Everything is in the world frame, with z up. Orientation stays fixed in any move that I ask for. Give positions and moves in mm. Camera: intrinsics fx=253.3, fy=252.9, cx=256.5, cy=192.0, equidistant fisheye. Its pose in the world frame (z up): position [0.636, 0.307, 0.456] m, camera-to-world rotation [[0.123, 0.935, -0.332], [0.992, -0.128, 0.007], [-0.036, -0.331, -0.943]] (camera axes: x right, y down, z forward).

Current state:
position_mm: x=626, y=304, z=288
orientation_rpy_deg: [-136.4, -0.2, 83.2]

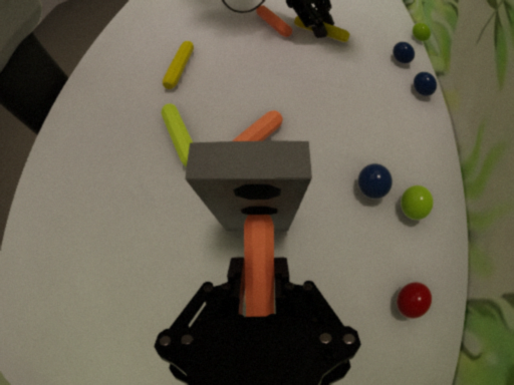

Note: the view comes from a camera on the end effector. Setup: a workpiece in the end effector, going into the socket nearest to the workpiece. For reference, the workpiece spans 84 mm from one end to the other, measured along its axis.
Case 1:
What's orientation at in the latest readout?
[-136.4, -0.2, 83.2]

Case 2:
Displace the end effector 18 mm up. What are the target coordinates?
x=626, y=304, z=306
